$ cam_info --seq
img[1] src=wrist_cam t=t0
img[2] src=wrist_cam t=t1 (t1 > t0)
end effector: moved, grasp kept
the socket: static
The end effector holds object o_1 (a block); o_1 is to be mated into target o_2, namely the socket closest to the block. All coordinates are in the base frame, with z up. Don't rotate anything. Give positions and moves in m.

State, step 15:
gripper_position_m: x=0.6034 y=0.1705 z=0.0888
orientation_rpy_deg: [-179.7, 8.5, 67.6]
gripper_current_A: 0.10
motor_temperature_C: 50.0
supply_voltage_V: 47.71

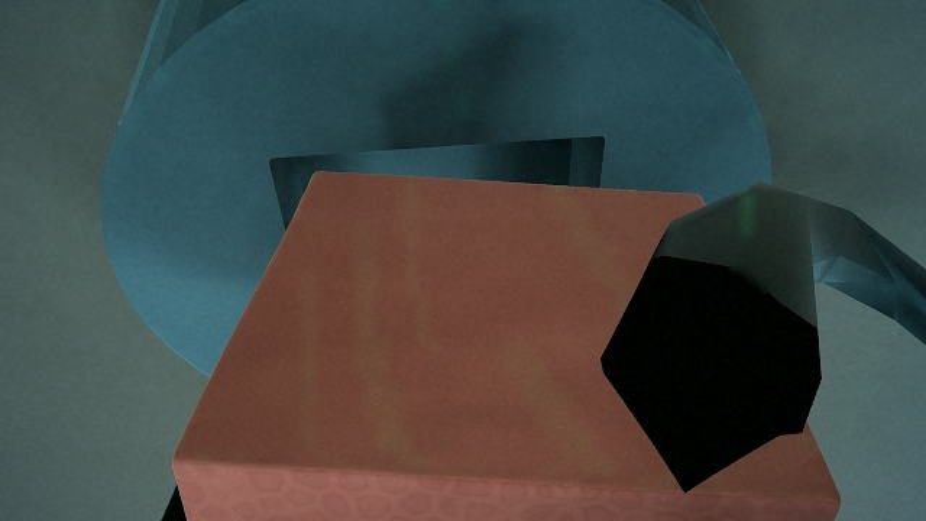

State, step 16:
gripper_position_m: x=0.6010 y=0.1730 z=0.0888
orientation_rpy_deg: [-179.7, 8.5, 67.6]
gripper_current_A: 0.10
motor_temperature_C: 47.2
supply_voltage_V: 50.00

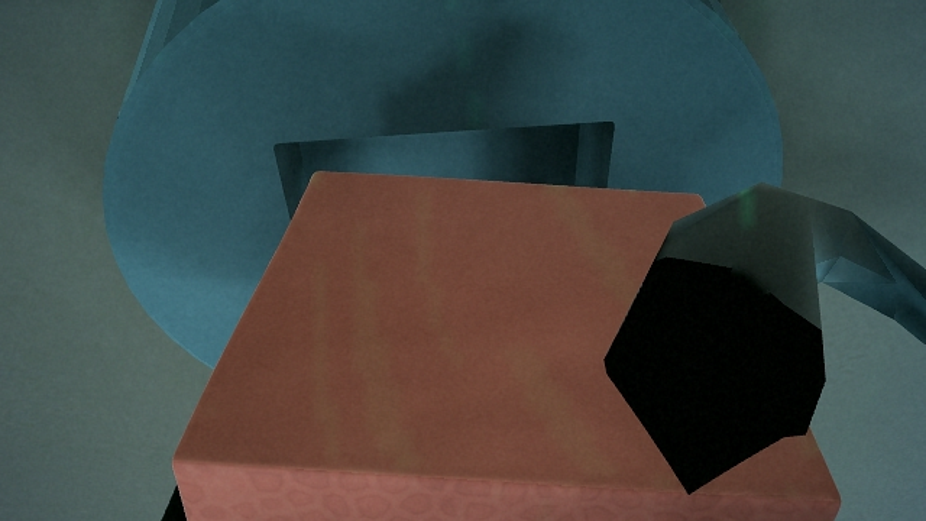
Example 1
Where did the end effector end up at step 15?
x=0.6034 y=0.1705 z=0.0888
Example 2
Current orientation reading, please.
[-179.7, 8.5, 67.6]
